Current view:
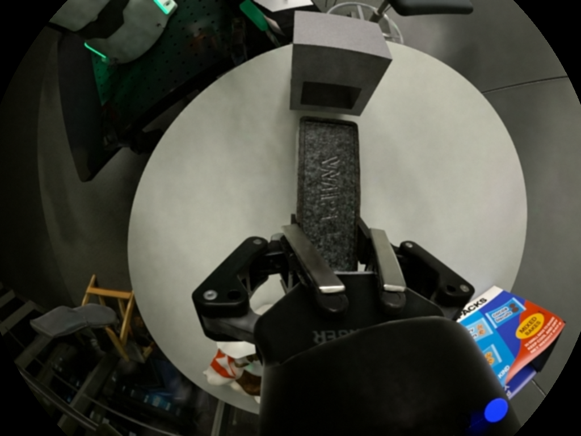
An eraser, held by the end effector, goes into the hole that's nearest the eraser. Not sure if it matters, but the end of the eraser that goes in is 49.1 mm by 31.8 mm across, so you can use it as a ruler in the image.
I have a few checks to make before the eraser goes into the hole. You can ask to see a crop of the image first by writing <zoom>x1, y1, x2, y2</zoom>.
<zoom>190, 20, 500, 330</zoom>
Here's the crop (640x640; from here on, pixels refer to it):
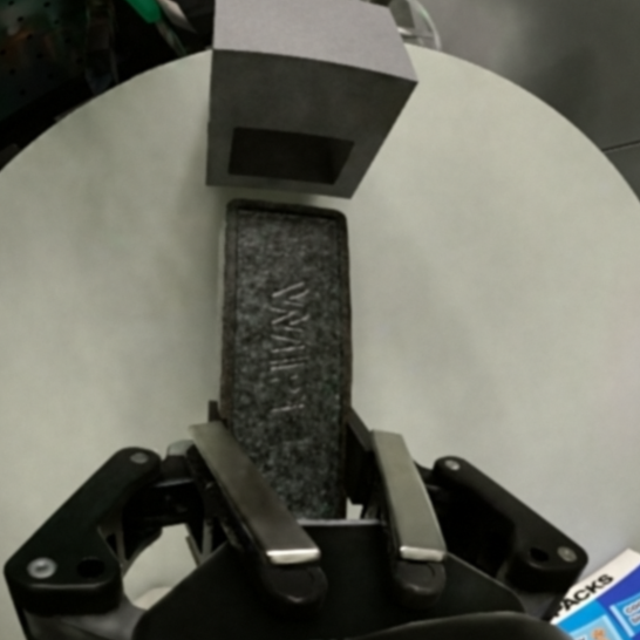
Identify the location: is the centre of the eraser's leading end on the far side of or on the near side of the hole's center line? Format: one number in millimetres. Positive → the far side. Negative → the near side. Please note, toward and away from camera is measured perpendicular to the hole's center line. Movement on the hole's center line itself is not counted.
8.2
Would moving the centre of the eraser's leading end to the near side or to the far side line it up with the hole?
near side
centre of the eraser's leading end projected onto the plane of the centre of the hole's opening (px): (277, 168)
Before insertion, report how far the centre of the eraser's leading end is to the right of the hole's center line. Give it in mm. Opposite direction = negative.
-5.3
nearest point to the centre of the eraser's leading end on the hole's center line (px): (292, 207)
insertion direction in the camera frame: [0.03, -0.99, 0.13]
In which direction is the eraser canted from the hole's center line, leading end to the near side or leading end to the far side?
near side
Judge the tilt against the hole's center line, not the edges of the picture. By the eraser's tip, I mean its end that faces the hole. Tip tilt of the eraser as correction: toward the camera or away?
As correction, the tip should be tilted 5° away from the camera.
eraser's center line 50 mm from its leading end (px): (280, 332)
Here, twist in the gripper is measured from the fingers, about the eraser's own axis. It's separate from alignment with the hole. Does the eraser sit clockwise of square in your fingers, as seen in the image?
Yes
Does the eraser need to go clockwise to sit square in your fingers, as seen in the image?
No
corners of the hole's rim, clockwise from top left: (233, 126), (356, 141), (334, 185), (227, 174)
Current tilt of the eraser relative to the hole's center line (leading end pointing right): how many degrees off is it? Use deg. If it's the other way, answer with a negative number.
1
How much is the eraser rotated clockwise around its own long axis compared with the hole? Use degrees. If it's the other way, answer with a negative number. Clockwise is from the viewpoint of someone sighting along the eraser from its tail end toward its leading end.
1
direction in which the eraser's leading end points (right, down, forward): [0.03, -1.00, 0.04]
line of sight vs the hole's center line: 50 degrees
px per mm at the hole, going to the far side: 1.4
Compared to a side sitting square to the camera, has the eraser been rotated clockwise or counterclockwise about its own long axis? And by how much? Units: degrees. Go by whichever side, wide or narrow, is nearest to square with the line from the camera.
clockwise, 13 degrees
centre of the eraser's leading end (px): (280, 218)
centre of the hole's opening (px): (288, 157)
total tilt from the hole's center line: 5 degrees
